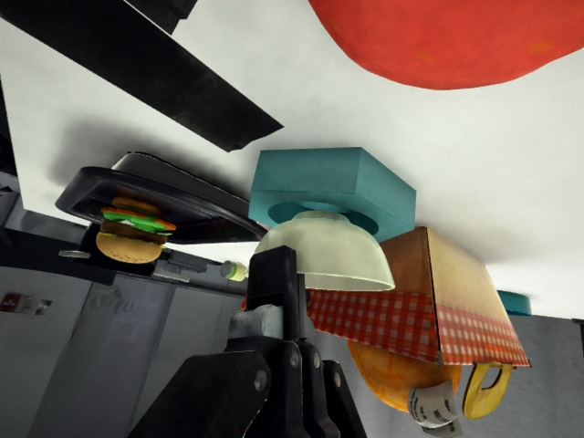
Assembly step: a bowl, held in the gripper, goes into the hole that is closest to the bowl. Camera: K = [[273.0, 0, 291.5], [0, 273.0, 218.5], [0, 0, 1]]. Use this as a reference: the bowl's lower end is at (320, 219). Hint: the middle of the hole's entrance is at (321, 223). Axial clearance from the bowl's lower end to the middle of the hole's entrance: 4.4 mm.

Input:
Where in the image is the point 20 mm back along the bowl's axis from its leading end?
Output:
(319, 252)

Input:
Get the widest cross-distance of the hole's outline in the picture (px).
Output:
113 px

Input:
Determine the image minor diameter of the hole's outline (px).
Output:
34 px

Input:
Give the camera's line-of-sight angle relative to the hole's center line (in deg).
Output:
73°

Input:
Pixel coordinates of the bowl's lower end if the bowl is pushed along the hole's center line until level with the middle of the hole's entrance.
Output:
(322, 212)

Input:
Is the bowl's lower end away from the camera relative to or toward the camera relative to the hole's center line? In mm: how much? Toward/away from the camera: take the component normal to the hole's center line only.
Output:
Unclear from this view: probably between 29.0 mm toward and 19.0 mm toward. I'd look again from closer, or from another side.

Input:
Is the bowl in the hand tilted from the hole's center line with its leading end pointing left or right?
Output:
left

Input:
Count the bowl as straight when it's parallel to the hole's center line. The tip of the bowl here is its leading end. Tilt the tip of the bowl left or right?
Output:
Right
